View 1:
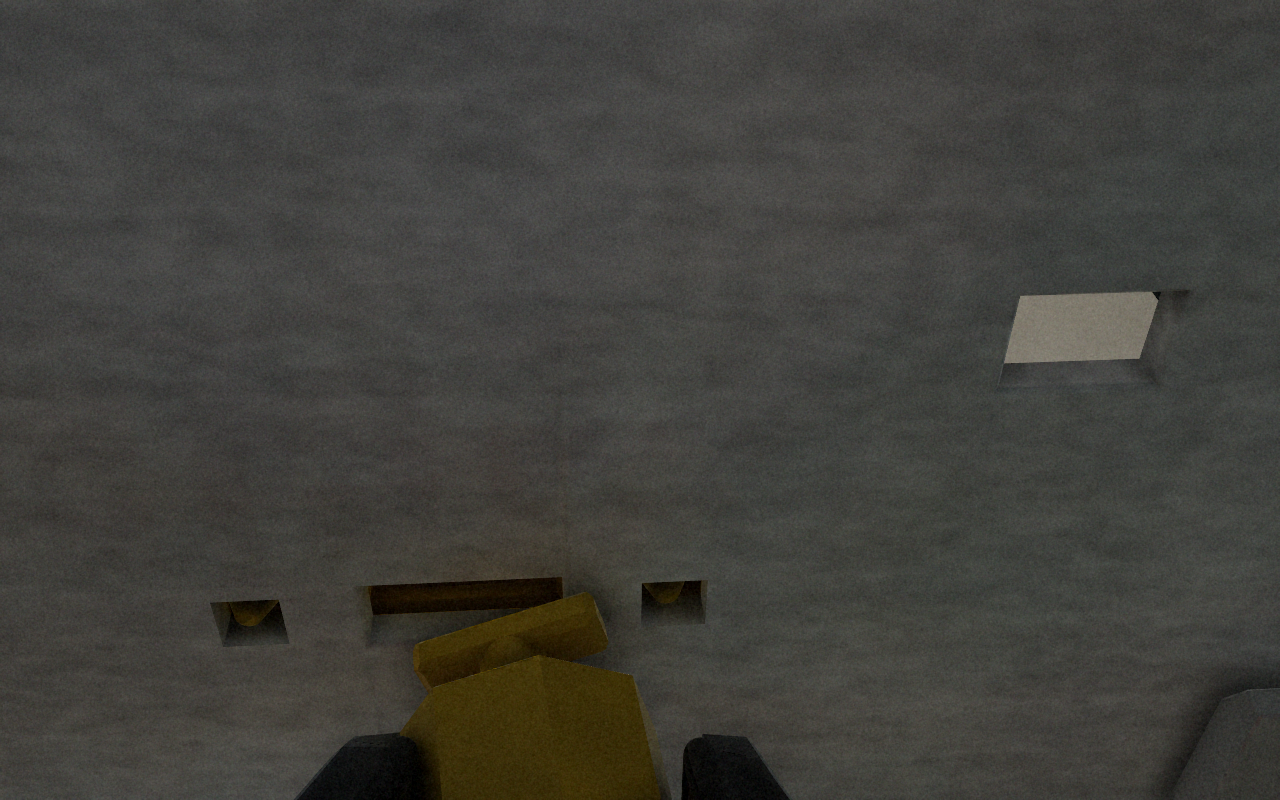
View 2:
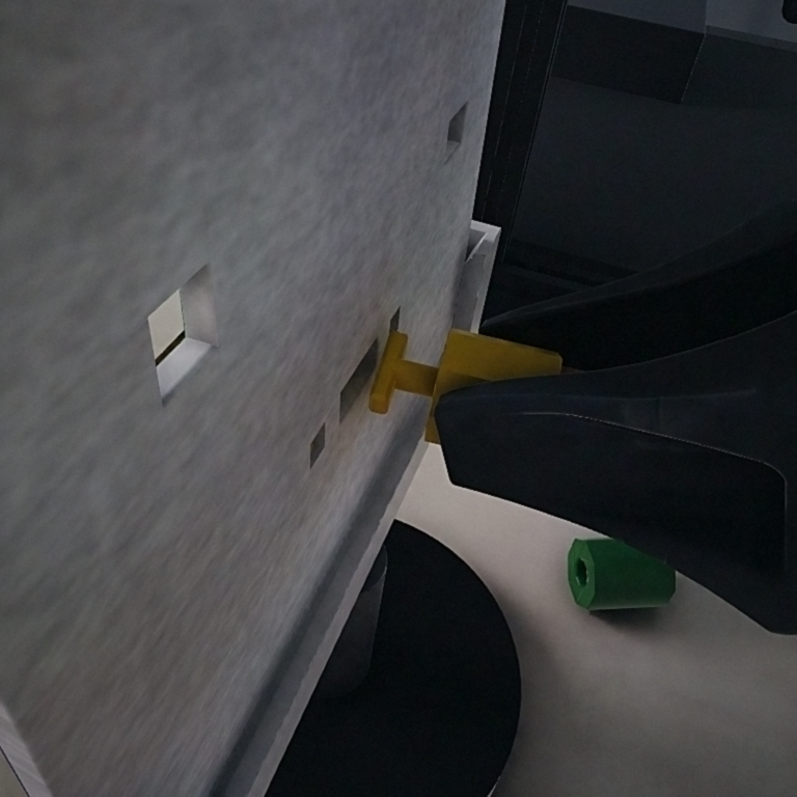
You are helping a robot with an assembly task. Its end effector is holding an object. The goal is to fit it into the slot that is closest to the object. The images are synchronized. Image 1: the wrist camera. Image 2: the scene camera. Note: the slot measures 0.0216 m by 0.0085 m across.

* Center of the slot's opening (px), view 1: [464, 613]
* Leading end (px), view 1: [508, 630]
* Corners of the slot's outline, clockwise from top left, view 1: [359, 590], [561, 581], [564, 635], [369, 644]
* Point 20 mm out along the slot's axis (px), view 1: [456, 770]
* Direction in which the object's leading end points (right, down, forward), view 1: [-0.19, -0.65, 0.73]
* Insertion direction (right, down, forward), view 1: [-0.07, -0.63, 0.78]
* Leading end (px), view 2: [379, 369]
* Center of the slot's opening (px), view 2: [359, 379]
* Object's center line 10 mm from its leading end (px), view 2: [422, 379]
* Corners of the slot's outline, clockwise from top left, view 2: [377, 337], [375, 367], [340, 423], [341, 393]
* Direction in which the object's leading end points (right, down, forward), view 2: [-0.97, -0.23, 0.08]
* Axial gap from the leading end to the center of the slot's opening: 0.0029 m
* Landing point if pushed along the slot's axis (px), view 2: [367, 366]
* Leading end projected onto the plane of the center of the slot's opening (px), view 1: [508, 610]
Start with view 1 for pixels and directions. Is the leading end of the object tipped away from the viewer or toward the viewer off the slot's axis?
Toward
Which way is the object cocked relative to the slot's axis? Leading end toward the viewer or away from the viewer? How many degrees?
2 degrees toward
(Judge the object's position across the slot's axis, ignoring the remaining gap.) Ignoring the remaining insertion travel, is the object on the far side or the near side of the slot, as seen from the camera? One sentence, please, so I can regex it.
It is on the near side.
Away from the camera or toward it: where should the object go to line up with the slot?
Away from it
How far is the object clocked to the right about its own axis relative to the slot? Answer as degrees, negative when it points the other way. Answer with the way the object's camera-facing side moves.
-14
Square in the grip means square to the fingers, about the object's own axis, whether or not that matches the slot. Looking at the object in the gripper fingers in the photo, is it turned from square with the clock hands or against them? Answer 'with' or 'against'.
against
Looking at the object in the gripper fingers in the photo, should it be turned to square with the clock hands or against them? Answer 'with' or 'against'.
with
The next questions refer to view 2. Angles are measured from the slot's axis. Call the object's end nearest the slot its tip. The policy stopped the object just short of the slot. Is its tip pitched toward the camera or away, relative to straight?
Its tip is pitched toward the camera.
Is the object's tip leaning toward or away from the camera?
It's leaning toward the camera.
